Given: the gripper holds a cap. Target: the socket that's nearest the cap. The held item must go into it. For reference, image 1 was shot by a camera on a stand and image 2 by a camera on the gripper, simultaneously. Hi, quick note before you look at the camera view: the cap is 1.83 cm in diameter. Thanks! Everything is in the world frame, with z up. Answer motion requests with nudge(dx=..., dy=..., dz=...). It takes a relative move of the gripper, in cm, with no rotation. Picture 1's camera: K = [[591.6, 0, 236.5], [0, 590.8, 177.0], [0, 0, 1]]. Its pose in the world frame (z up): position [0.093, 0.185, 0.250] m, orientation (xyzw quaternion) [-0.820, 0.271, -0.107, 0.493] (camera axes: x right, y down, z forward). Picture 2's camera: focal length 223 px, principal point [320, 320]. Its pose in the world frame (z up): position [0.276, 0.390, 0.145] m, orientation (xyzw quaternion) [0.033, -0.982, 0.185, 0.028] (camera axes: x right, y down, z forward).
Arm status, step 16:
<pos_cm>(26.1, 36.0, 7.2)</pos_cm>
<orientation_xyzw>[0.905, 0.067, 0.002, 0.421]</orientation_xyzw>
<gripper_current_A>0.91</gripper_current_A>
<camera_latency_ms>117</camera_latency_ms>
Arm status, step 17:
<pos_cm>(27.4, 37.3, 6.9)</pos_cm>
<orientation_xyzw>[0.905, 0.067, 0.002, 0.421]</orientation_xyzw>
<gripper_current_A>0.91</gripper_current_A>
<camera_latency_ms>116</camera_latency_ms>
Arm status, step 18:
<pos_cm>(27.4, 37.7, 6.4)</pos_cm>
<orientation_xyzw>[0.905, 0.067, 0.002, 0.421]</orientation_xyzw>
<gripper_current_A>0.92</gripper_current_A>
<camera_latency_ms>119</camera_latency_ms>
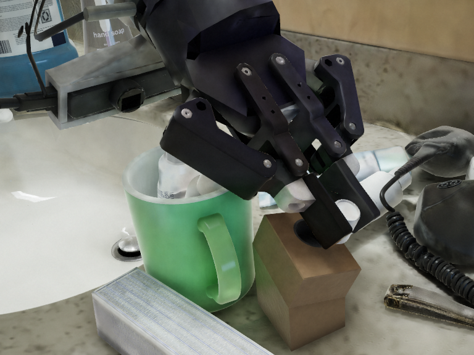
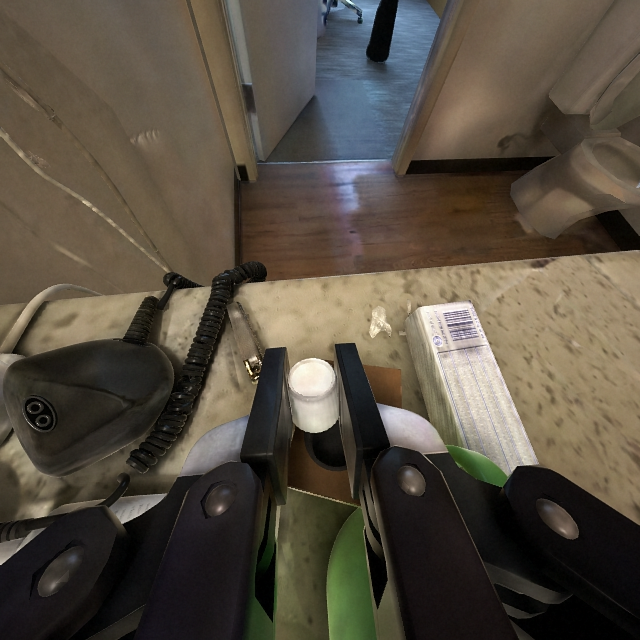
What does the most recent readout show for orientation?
[0.905, 0.067, 0.002, 0.421]
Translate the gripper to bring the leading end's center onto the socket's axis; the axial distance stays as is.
nudge(dx=-0.7, dy=0.6, dz=0.4)
